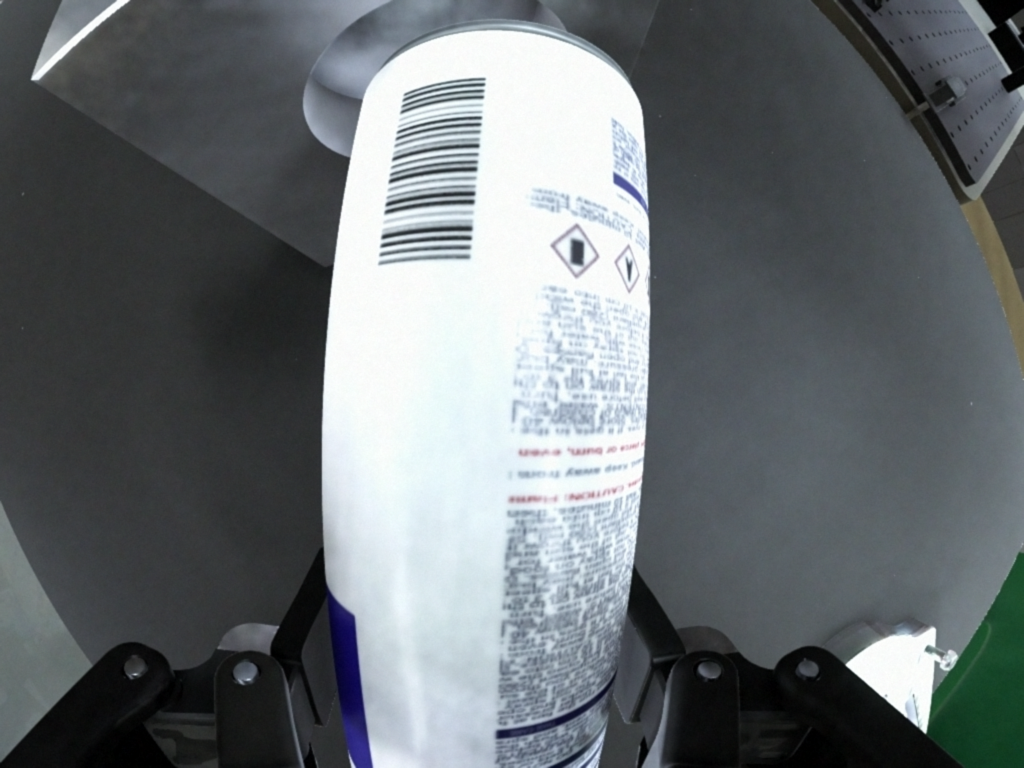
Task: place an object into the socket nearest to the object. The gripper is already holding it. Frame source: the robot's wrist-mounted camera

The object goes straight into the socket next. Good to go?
No. Swing the object's back end 20° right and 3° away from the camera, pivoting on its leading end. Shift the object 11.5 mm left and 1.9 mm towards the camera. Then guide it straight in.
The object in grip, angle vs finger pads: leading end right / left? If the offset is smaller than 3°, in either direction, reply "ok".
ok
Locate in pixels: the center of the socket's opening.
[441, 89]
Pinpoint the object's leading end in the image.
[502, 109]
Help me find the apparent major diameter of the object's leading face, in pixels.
264 px
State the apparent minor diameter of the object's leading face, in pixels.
150 px
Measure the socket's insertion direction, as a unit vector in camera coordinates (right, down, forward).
[-0.29, -0.96, 0.01]
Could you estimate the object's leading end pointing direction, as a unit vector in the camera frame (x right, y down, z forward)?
[0.05, -1.00, 0.02]
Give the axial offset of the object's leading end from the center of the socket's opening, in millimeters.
9.9 mm
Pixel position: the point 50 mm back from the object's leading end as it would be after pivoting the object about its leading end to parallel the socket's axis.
[576, 319]
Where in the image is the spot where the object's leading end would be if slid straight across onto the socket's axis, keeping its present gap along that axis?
[451, 121]
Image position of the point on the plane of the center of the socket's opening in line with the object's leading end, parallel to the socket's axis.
[490, 78]
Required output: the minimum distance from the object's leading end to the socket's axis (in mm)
11.6 mm
